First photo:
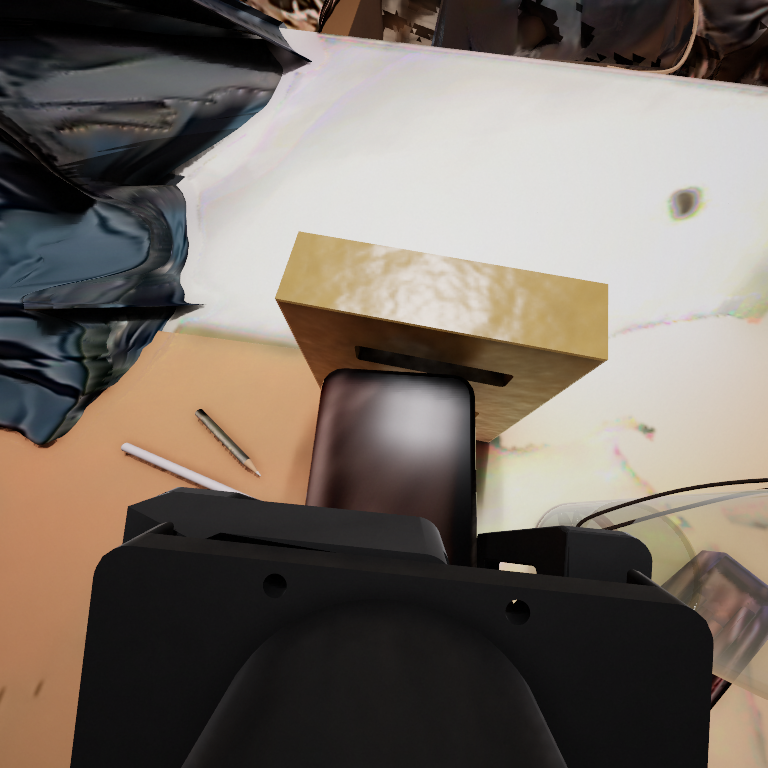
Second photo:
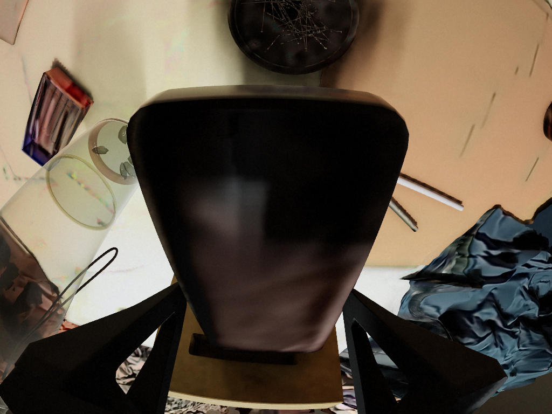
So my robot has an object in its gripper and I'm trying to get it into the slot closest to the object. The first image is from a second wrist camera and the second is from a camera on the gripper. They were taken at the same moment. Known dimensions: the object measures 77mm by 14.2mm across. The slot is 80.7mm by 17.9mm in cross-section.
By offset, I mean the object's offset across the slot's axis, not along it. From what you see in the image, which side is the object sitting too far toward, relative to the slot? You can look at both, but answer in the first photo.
The left
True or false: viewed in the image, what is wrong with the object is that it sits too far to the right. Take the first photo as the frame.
False
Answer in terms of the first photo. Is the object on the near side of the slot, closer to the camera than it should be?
No
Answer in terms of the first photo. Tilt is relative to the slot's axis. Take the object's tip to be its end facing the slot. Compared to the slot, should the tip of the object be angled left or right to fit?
Right.
